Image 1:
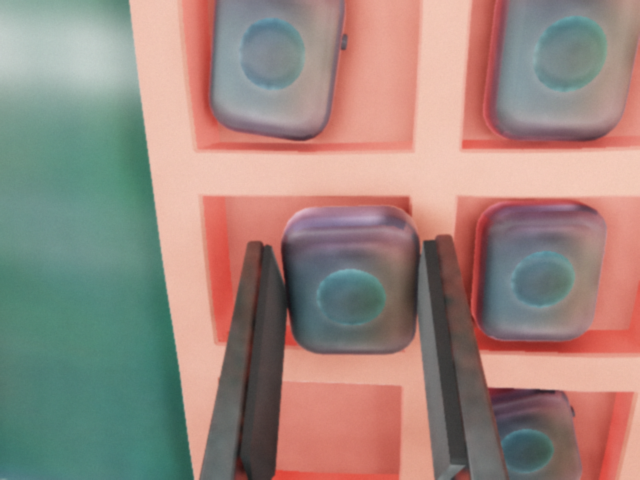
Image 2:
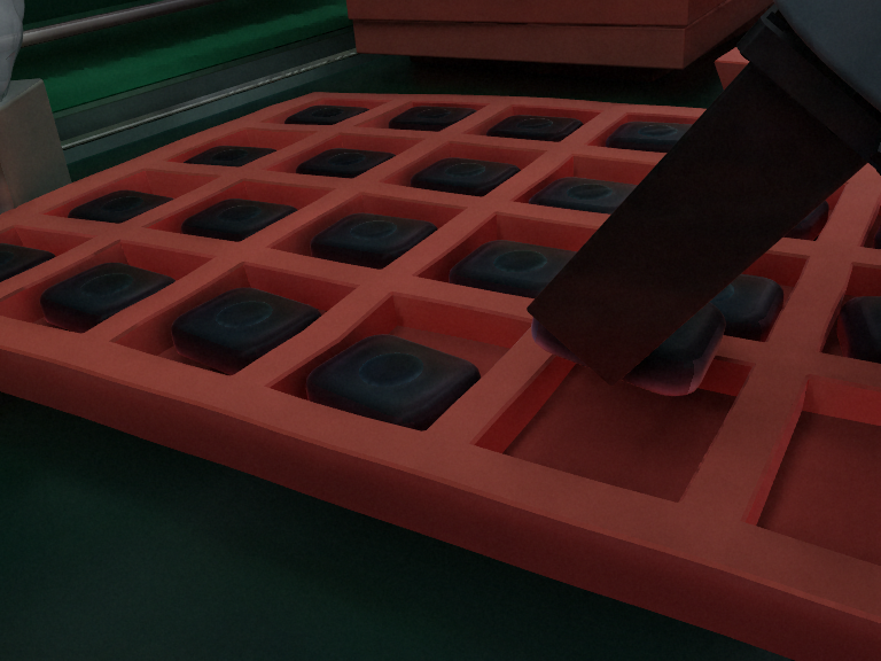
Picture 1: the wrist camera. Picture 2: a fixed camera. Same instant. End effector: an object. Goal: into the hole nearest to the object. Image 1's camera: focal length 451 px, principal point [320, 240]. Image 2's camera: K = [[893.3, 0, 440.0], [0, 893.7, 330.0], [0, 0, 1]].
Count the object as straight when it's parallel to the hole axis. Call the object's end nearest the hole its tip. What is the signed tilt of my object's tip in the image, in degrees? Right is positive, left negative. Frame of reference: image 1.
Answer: -2°
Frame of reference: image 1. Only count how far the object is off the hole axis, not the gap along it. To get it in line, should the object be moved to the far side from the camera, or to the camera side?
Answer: To the far side from the camera, 7 mm.
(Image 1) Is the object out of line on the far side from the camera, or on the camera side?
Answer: On the camera side, 7 mm.
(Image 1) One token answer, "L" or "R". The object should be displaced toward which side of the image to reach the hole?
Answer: L
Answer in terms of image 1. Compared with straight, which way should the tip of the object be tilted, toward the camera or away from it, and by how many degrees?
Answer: Away from the camera, 11°
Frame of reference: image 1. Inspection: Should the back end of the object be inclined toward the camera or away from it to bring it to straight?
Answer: The back end should be inclined 11° toward the camera.
